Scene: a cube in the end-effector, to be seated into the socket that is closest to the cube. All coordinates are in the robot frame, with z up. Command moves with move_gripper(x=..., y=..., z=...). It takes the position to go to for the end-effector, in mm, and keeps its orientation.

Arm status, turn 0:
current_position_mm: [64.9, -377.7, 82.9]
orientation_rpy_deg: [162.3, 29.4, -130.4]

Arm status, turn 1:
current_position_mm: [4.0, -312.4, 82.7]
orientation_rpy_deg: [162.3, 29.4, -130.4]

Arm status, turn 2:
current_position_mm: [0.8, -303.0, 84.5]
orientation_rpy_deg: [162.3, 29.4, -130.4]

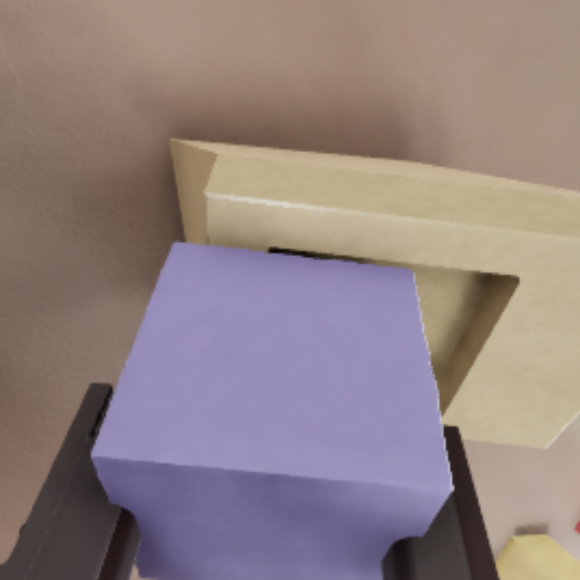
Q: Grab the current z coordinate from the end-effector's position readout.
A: 84.5
